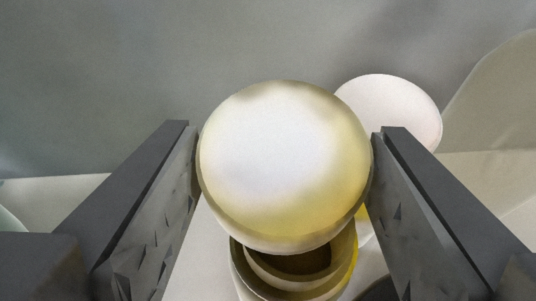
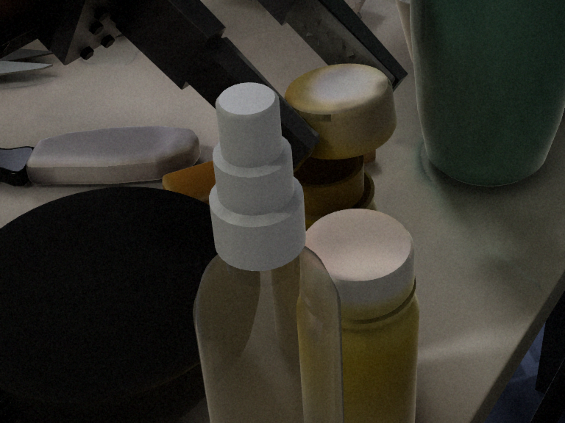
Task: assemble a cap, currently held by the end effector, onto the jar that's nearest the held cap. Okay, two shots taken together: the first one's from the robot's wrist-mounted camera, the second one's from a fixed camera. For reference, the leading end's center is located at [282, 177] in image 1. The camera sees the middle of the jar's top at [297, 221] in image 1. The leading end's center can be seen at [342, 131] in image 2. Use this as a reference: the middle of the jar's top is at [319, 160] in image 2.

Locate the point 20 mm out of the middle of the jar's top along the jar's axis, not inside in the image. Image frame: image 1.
[307, 182]
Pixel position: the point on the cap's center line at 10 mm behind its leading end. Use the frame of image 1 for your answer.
[283, 159]
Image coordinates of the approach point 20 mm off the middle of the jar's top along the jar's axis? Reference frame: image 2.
[317, 104]
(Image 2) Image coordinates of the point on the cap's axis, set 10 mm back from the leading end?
[338, 101]
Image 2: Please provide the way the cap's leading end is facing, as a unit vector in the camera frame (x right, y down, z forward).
[0.16, 0.81, 0.56]
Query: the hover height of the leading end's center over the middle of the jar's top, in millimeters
10.5 mm
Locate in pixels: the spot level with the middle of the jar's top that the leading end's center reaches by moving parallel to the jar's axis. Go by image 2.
[343, 159]
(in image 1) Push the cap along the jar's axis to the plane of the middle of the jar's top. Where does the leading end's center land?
[279, 198]
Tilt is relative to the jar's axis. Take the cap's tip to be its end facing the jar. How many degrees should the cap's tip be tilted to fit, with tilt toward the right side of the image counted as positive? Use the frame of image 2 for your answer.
-6°
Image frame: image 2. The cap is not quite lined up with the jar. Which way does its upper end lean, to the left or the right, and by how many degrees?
To the left, 6°
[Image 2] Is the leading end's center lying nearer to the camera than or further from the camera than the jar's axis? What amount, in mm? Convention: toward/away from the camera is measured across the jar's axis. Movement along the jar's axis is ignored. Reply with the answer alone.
Nearer, 0.3 mm
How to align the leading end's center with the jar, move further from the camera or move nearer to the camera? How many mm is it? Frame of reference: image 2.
Further, 0.3 mm
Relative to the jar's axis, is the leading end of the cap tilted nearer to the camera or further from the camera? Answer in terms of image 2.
Nearer
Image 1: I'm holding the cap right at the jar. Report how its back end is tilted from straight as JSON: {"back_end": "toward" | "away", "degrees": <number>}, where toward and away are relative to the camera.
{"back_end": "toward", "degrees": 8}
